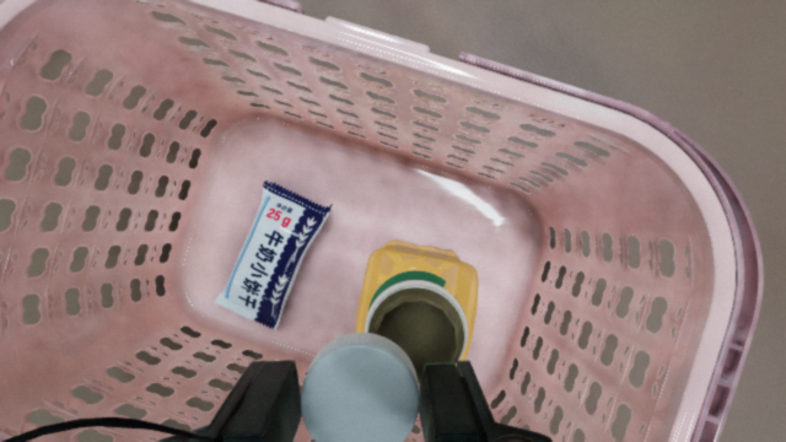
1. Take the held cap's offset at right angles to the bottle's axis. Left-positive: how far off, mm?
15.7 mm
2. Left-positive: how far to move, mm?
-15.7 mm
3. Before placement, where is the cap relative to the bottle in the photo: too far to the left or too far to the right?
It's too far to the left.
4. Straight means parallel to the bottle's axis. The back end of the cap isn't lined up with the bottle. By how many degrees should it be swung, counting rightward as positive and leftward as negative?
-4°
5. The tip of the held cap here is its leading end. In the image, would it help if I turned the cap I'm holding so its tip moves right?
Yes
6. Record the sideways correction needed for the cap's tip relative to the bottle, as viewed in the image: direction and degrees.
Right, 4°
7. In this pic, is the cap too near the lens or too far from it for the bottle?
Too far
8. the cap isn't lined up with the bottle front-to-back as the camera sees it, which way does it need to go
forward, toward the camera
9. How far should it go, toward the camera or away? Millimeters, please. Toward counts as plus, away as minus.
+15.6 mm
